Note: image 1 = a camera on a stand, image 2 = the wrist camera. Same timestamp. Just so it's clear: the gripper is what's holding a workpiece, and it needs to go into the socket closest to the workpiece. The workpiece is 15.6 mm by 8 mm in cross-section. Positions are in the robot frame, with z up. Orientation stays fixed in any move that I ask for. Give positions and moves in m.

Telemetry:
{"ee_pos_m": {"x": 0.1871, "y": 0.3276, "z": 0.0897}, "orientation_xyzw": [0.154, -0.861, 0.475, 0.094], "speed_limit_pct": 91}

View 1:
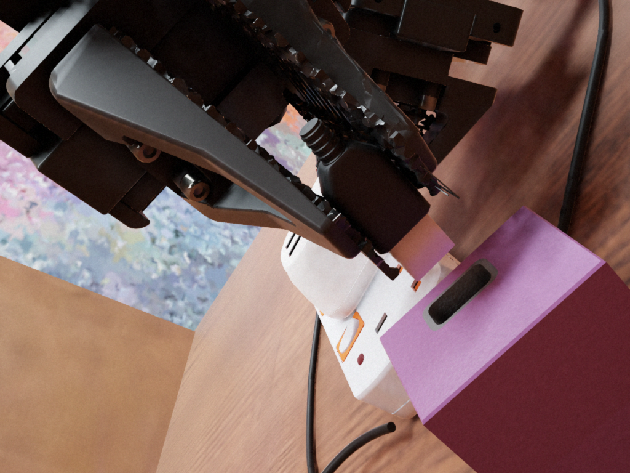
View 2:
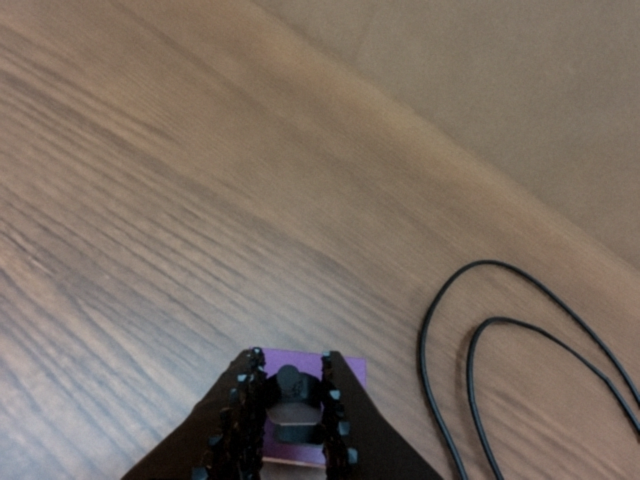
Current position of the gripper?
{"x": 0.1871, "y": 0.3276, "z": 0.0897}
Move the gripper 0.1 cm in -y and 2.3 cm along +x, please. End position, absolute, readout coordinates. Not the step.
{"x": 0.2101, "y": 0.3266, "z": 0.0897}
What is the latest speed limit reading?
91%
